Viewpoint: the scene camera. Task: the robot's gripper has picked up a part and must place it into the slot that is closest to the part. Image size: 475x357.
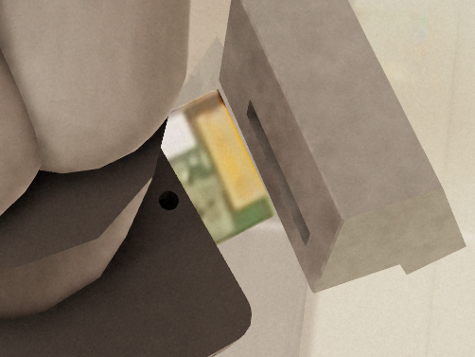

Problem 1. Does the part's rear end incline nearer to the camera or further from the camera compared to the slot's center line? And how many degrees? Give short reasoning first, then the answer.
If it were straight, the part would be seen about 75° from end-on
It's seen about 71° from end-on
Its rear end leans 75 - 71 = 4° nearer to the camera, so its leading end points further from the camera
=> Nearer, 4°
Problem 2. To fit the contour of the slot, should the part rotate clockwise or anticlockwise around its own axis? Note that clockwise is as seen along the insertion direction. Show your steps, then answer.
Across its leading end, its midline runs from [218, 88] to [274, 214]
Matched to the slot, that would run from [210, 99] to [284, 207]
So it's rolled about 32° clockwise
=> Anticlockwise
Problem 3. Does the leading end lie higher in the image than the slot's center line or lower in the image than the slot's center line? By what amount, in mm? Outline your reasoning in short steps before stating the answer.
Leading end at [246, 152], slot at [277, 172]
Gap along the axis ≈ 6.0 mm
Pushed straight in, it lands at [265, 146]
Its miss has a component of 27.9 px toward the top of the picture
Scale that way ≈ 3.39 px/mm
Offset = 27.9 / 3.39 = 8.2 mm
=> Higher, 8.2 mm
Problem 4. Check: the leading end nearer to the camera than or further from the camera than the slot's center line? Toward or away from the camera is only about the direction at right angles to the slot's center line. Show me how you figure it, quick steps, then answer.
Leading end at [246, 152], slot at [277, 172]
Gap along the axis ≈ 6.0 mm
Pushed straight in, it lands at [265, 146]
Its miss has a component of 3.9 px further from the camera
Scale that way ≈ 0.95 px/mm
Offset = 3.9 / 0.95 = 4.1 mm
=> Further
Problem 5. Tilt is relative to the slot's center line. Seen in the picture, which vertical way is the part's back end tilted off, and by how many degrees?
Down, 10°
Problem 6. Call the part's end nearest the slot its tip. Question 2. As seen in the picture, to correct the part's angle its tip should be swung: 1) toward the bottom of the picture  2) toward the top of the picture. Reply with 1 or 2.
1
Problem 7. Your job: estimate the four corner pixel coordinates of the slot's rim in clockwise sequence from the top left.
[249, 98], [310, 233], [305, 247], [246, 114]
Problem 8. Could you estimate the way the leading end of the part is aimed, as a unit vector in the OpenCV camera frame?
[0.85, -0.45, 0.29]
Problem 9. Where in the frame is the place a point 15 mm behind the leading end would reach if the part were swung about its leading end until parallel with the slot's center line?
[199, 166]
